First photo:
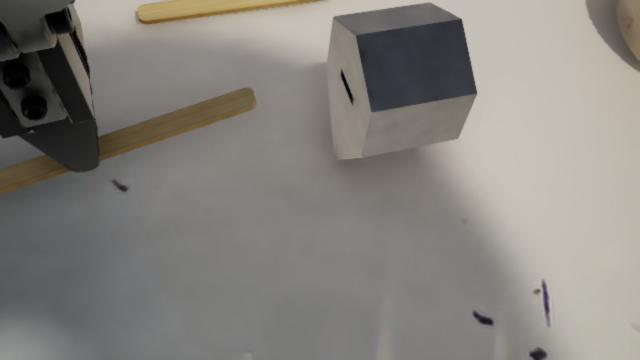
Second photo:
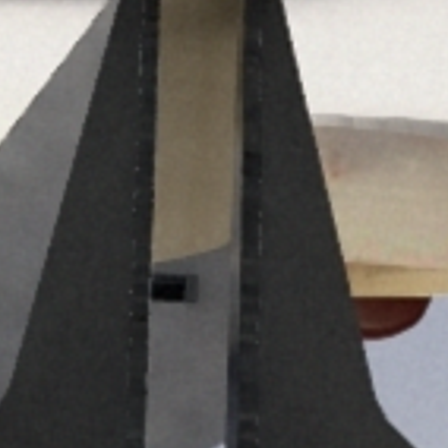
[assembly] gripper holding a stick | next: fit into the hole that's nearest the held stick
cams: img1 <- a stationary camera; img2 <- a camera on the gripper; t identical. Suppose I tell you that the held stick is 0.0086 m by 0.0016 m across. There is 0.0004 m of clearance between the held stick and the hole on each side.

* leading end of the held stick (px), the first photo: (255, 96)
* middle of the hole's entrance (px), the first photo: (346, 86)
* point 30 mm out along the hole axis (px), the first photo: (240, 105)
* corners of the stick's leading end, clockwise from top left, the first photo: (251, 85), (253, 90), (258, 107), (256, 102)
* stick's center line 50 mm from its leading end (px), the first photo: (81, 154)
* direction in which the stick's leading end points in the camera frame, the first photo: [0.95, -0.32, 0.01]
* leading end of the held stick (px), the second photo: (181, 247)
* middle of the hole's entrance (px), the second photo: (139, 286)
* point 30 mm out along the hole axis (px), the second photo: (138, 263)
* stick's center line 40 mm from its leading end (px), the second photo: (196, 55)
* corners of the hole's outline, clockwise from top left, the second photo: (93, 272), (187, 276), (186, 300), (91, 296)
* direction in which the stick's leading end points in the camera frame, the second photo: [-0.05, 0.46, 0.89]
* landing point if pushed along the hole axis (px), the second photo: (177, 269)
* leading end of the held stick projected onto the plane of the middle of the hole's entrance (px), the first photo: (342, 81)
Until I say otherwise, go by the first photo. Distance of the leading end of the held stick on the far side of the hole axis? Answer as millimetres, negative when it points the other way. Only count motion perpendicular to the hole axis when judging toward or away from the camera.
3.7
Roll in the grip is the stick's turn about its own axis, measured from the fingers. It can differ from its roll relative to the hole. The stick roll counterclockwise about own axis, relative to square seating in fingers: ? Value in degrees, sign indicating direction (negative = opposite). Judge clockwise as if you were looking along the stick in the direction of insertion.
15
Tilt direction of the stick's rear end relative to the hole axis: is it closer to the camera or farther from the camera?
farther
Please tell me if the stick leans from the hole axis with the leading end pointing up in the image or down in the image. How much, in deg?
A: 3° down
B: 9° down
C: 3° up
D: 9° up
D
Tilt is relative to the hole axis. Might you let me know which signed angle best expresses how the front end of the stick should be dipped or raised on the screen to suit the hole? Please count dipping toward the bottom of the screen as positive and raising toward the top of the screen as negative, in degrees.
+9°
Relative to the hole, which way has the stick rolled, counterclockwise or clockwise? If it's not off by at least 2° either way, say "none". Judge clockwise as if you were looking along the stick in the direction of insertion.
counterclockwise
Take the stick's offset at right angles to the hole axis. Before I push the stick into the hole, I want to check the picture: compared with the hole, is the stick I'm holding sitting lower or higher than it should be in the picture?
higher
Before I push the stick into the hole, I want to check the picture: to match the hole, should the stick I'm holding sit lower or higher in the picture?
lower
